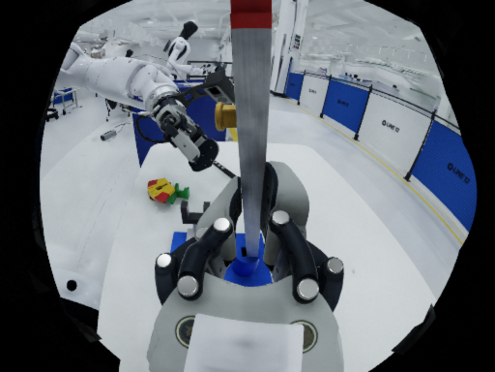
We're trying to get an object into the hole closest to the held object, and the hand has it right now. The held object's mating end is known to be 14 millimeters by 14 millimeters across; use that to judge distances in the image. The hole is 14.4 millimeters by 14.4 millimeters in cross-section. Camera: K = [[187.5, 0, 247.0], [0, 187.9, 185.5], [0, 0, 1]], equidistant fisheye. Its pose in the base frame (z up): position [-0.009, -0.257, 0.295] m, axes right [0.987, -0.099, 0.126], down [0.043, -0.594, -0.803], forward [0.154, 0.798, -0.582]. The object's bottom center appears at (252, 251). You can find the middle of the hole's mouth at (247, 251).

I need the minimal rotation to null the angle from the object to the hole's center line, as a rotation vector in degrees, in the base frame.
[-15, 10, 0]

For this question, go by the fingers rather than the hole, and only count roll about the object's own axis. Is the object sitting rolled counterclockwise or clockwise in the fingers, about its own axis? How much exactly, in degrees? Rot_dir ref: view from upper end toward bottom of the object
Counterclockwise, 0.3°

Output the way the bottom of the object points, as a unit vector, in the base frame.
[0.17, 0.25, -0.95]

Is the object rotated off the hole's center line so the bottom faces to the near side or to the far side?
Far side

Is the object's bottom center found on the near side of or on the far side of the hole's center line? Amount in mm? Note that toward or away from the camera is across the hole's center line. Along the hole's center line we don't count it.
Near side, 1.3 mm

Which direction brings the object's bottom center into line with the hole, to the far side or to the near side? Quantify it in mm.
Far side, 1.3 mm

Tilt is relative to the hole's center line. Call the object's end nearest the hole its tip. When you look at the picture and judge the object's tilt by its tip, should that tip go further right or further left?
The tip should go further left.

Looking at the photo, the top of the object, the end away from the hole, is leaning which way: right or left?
left

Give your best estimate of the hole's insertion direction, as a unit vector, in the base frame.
[0.00, 0.00, -1.00]
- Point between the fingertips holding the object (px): (253, 182)
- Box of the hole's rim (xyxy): [241, 246, 253, 256]
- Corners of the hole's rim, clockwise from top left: (241, 247), (252, 246), (253, 256), (242, 256)
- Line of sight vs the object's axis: 18.3°
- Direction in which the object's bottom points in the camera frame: [0.02, 0.62, 0.78]
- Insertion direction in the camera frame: [-0.13, 0.80, 0.58]
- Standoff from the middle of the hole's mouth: 4.4 mm
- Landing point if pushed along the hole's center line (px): (251, 253)
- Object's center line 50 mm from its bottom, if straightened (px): (259, 226)
